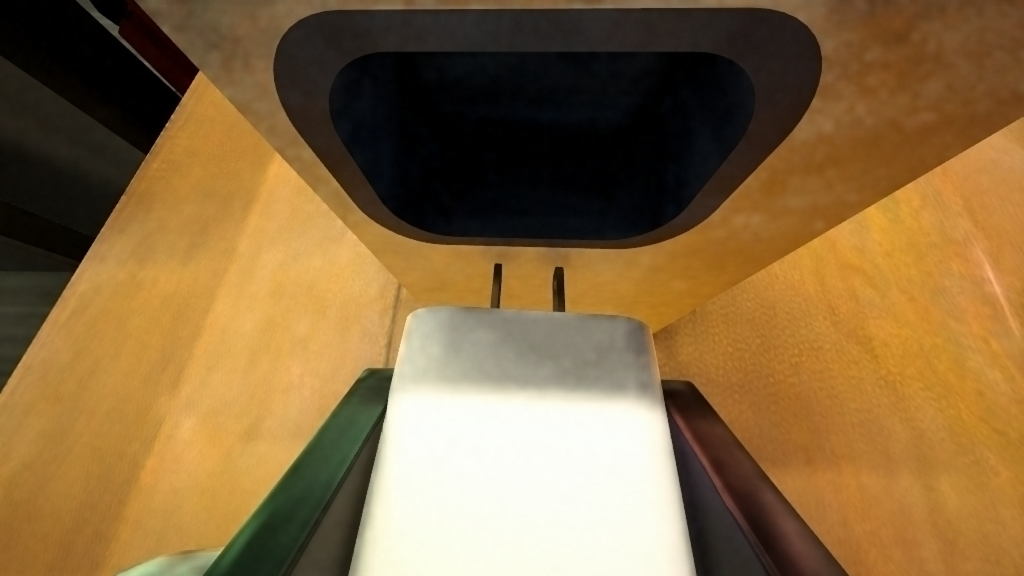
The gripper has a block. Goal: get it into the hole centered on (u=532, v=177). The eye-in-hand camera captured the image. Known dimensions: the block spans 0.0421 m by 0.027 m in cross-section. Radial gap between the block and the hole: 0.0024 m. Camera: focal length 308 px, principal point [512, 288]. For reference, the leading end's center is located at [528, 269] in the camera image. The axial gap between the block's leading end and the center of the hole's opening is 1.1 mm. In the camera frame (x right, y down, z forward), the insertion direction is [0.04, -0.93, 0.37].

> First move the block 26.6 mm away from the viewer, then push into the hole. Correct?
No. That move goes the wrong way. Swing the block's tail end 8° away from the viewer, pivoting on its leading end. Roll it 3° anticlockwise, as seen from its tail end. Shift the block 26.6 mm toward the viewer. Then slide it straight in.
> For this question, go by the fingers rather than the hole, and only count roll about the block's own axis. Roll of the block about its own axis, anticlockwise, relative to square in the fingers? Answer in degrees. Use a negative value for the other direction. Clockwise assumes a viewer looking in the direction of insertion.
-1
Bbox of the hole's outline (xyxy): [332, 51, 750, 240]
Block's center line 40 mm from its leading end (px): [521, 491]
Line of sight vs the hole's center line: 49°
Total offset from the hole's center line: 26.6 mm
